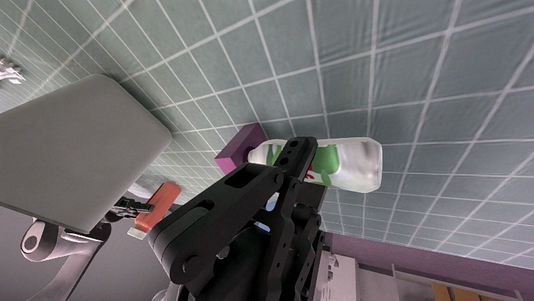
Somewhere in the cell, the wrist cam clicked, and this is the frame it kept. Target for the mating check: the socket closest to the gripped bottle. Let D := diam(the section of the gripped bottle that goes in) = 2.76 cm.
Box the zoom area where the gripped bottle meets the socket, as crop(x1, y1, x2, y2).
crop(220, 90, 370, 240)
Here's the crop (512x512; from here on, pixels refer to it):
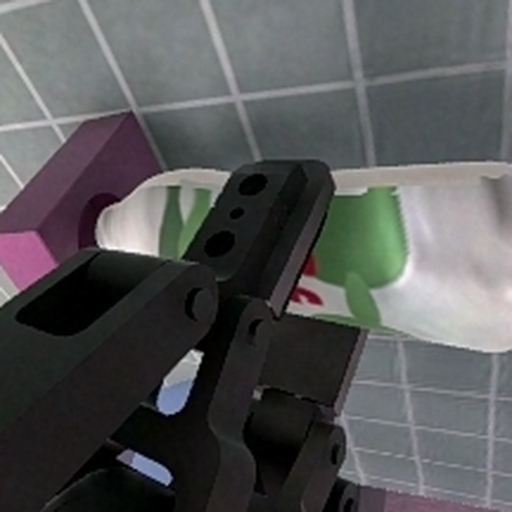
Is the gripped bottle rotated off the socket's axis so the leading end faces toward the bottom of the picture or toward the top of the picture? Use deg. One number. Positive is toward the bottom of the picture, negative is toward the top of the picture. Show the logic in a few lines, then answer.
Leading end at (113, 230)
50 mm back along its center line: (244, 239)
If it were straight, that would be at (254, 218)
The difference has a component of 19.5 px toward the bottom of the picture
At about 3.63 px/mm, that's 19.5 / 3.63 = 5.4 mm
Its back end leans asin(5.4 / 50) = 6° that way, so its leading end points toward the top of the picture
Answer: -6
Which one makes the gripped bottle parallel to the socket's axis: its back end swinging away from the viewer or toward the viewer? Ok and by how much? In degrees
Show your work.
If it were straight, the gripped bottle would be seen about 53° from end-on
It's seen about 45° from end-on
Its back end leans 53 - 45 = 8° toward the viewer, so its leading end points away from the viewer
Answer: Away, 8°
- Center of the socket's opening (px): (108, 239)
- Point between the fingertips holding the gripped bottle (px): (310, 246)
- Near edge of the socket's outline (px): (77, 242)
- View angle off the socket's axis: 52°
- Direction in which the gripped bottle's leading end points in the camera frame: [-0.77, -0.02, 0.64]
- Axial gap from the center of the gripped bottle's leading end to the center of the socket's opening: 1.7 mm
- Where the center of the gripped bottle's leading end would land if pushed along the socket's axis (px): (109, 230)
